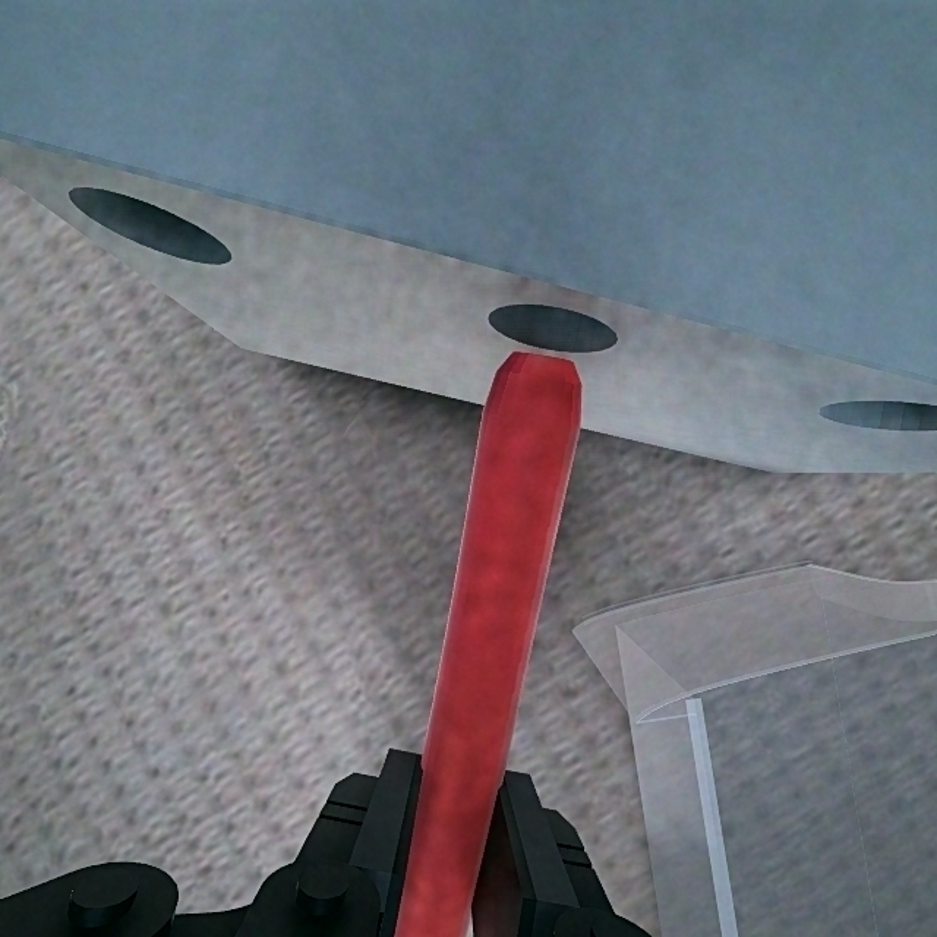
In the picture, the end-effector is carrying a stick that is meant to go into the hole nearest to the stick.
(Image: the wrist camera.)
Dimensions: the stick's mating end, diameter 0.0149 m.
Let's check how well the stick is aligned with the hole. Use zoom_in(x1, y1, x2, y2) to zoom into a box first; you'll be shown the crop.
zoom_in(270, 210, 780, 720)
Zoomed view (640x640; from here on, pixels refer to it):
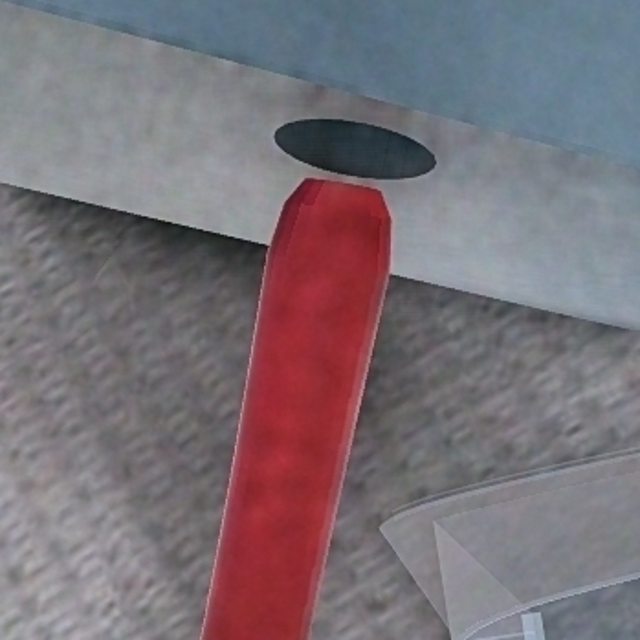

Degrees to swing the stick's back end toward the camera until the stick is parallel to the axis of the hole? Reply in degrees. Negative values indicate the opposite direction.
+12

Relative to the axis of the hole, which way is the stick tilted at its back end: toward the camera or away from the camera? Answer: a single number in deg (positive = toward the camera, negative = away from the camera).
-12

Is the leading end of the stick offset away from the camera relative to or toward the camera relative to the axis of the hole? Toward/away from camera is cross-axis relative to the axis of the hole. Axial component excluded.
Away

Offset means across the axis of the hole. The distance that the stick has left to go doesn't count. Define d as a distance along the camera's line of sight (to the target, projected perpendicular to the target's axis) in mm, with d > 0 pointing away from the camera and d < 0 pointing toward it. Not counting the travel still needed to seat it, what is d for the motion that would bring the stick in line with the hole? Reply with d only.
-6.4
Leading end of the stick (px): [343, 184]
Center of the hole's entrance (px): [353, 152]
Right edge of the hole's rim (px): [434, 167]
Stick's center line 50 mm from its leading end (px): [262, 567]
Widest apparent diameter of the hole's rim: 165 px
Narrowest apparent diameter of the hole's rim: 54 px
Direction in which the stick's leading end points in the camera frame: [0.19, -0.97, -0.17]
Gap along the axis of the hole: 1.8 mm
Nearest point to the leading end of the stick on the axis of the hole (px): [349, 168]
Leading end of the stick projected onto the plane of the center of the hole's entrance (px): [346, 169]
